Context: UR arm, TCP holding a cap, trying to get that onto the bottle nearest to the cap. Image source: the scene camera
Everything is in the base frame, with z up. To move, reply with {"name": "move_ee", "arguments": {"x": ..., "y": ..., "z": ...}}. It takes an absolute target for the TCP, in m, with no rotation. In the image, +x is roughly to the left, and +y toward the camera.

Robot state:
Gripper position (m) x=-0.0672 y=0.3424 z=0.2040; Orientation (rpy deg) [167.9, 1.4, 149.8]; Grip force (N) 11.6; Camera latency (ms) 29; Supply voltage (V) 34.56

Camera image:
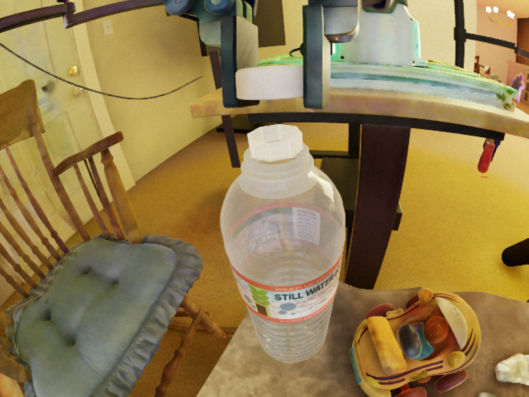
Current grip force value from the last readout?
11.6 N

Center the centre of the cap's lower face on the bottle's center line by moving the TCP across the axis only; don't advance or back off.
{"name": "move_ee", "arguments": {"x": -0.0657, "y": 0.3415, "z": 0.2040}}
